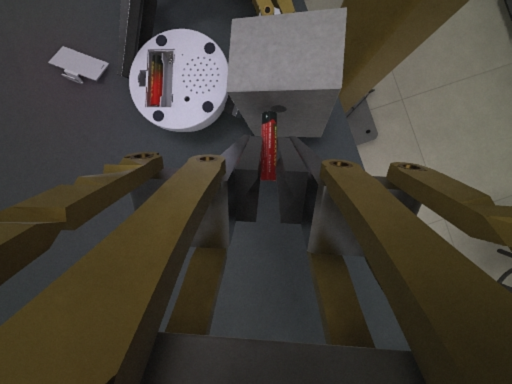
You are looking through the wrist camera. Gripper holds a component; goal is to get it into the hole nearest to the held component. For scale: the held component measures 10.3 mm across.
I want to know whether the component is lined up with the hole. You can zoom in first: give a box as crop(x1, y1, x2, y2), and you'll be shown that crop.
crop(220, 80, 320, 180)
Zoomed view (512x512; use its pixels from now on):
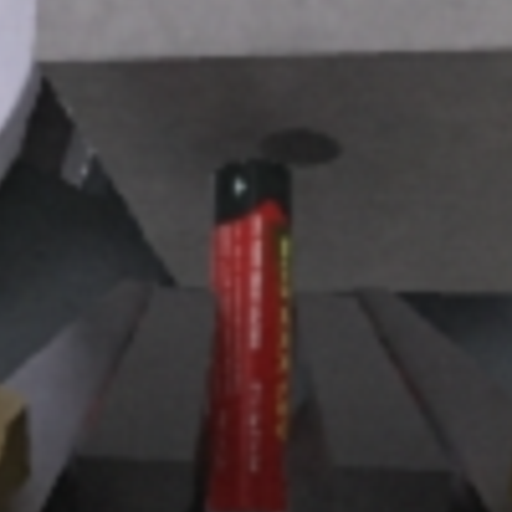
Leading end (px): (252, 164)
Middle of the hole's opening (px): (299, 148)
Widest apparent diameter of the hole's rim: 84 px
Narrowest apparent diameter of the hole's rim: 37 px
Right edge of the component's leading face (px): (293, 164)
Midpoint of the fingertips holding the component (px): (251, 376)
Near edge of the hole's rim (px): (301, 129)
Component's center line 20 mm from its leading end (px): (250, 323)
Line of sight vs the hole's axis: 66°
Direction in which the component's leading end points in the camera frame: [0.01, -1.00, -0.02]
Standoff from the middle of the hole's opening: 5.8 mm
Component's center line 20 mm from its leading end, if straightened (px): (241, 321)
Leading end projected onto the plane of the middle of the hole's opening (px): (256, 119)

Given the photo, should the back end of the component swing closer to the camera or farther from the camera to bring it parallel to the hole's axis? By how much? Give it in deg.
3° closer

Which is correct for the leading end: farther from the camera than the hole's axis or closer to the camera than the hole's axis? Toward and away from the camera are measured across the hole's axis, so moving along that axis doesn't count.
Closer

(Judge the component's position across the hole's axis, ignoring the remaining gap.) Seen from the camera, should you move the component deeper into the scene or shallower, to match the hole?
Deeper

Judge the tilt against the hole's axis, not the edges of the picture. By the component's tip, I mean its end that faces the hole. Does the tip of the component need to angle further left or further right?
Further right

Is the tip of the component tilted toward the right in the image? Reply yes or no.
no
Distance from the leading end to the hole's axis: 9.7 mm
